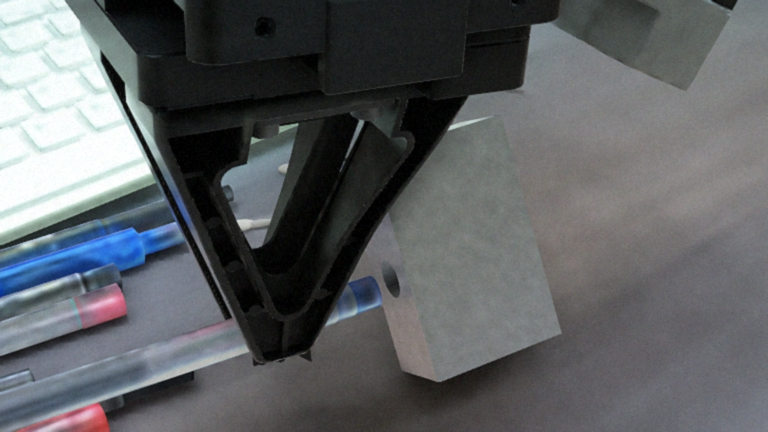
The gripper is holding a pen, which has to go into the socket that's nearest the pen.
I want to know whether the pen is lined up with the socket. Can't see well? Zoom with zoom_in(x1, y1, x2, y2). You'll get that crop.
zoom_in(320, 230, 430, 340)
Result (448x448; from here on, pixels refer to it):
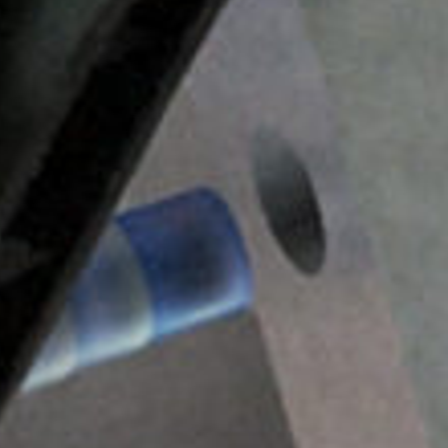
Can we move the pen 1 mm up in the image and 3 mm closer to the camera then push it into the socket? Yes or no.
Yes. It's already straight, so go ahead.
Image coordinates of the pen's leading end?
x=230, y=246
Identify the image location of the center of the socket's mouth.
x=287, y=199
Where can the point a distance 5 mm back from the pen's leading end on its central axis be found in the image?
x=151, y=272
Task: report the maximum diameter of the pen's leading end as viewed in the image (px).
131 px
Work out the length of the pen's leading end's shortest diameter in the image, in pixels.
46 px
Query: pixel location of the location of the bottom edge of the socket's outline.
x=315, y=276
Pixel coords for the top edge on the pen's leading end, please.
x=209, y=183
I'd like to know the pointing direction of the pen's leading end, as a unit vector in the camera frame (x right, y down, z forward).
[0.89, -0.27, 0.37]
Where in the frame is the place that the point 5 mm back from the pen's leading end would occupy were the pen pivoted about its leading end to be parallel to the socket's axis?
x=152, y=274
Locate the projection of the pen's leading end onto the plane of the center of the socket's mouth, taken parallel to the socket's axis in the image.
x=277, y=229
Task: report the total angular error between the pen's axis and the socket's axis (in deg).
2°
